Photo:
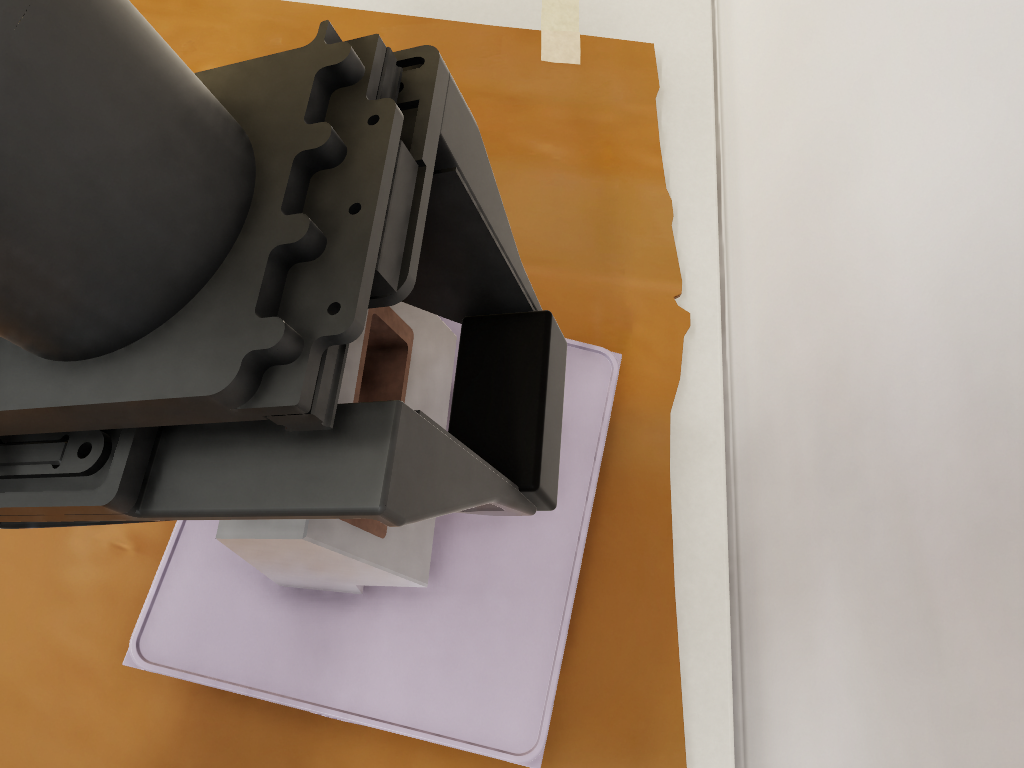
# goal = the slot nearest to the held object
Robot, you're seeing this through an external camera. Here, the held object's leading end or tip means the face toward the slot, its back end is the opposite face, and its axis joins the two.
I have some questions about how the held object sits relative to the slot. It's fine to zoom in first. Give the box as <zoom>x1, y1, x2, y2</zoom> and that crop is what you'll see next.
<zoom>230, 140, 660, 570</zoom>
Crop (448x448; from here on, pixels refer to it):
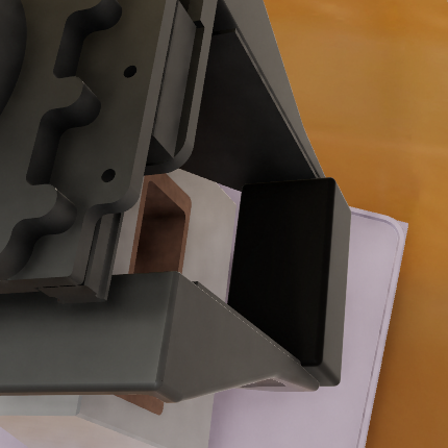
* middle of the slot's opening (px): (154, 285)
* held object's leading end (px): (243, 283)
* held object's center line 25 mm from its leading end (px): (334, 280)
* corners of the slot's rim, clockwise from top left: (149, 178), (186, 213), (160, 393), (117, 372)
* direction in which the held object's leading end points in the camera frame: [-0.95, 0.05, 0.31]
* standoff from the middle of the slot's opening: 22.9 mm
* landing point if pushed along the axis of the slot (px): (165, 287)

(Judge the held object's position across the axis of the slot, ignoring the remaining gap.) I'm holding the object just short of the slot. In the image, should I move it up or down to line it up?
up

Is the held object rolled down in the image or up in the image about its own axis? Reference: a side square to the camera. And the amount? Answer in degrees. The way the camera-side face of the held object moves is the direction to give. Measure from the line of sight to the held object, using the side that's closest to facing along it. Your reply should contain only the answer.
up, 23°

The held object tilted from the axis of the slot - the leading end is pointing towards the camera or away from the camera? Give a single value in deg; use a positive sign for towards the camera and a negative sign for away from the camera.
2

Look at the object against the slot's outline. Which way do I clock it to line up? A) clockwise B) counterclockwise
B

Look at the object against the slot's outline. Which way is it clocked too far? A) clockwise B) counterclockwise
A

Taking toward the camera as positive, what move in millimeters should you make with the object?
5.9 mm
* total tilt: 2°
